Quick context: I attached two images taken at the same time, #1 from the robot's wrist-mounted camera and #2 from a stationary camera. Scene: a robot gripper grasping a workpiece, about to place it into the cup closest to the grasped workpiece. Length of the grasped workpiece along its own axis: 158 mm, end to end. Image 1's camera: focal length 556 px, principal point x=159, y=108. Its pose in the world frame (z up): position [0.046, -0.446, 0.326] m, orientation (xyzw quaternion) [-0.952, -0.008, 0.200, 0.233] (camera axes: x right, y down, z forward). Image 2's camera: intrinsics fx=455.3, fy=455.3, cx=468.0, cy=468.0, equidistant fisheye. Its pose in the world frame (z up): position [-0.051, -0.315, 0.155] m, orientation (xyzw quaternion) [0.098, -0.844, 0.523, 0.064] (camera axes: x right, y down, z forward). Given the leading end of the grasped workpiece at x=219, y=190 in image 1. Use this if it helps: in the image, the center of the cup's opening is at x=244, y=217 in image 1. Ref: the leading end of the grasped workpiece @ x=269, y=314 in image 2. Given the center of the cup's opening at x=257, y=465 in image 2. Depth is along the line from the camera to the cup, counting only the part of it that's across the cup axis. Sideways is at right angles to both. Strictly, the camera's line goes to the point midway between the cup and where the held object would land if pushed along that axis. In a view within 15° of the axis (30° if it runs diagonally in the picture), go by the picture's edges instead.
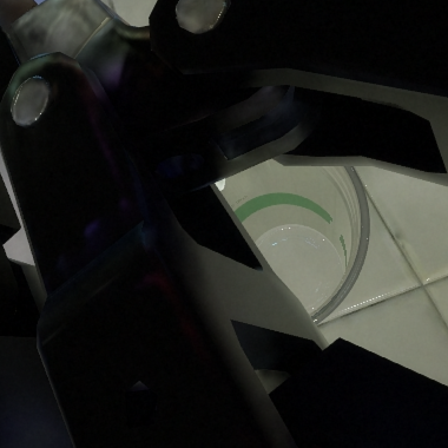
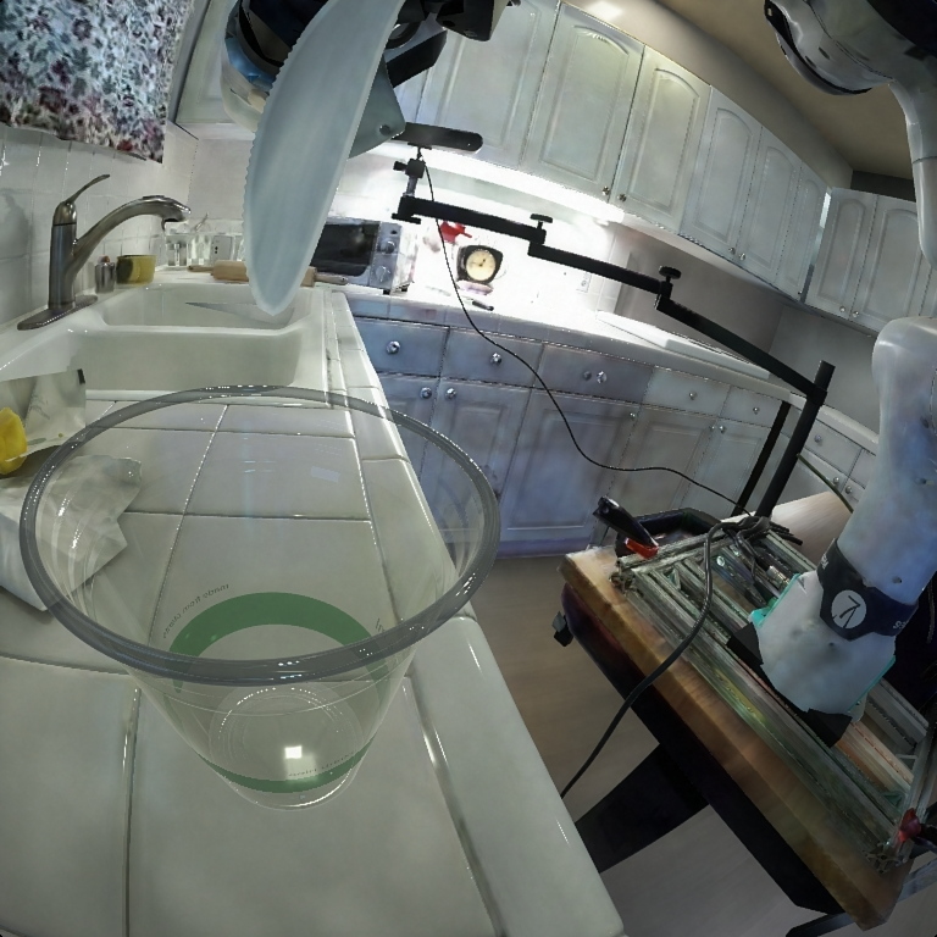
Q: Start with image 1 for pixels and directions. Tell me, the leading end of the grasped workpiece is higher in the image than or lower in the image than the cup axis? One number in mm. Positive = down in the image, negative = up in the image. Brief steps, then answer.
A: Lower end at x=219, y=190, cup at x=244, y=217
Gap along the axis ≈ 29.2 mm
Pushed straight in, it lands at x=240, y=214
Its miss has a component of 4.0 px up in the image
Scale that way ≈ 2.39 px/mm
Offset = 4.0 / 2.39 = 1.7 mm
=> -1.7
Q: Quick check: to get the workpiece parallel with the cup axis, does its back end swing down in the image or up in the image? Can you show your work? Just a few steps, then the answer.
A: Lower end at x=219, y=190
10 mm back along its center line: x=209, y=185
If it were straight, that would be at x=211, y=181
The difference has a component of 3.2 px down in the image
At about 2.69 px/mm, that's 3.2 / 2.69 = 1.2 mm
Its back end leans asin(1.2 / 10) = 7° that way, so its lower end points up in the image
=> Up
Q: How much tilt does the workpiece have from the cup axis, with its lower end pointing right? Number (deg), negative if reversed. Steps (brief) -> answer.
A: Lower end at x=219, y=190
10 mm back along its center line: x=209, y=185
If it were straight, that would be at x=211, y=181
The difference has a component of 2.0 px left
At about 2.76 px/mm, that's 2.0 / 2.76 = 0.7 mm
Its back end leans asin(0.7 / 10) = 4° that way, so its lower end points right
=> +4
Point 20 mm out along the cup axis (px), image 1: x=231, y=202
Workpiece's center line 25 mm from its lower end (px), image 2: x=308, y=167
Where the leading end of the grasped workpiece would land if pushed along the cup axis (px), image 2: x=262, y=471
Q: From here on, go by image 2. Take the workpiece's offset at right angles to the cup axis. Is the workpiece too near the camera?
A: Yes
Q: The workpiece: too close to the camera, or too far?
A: Too close
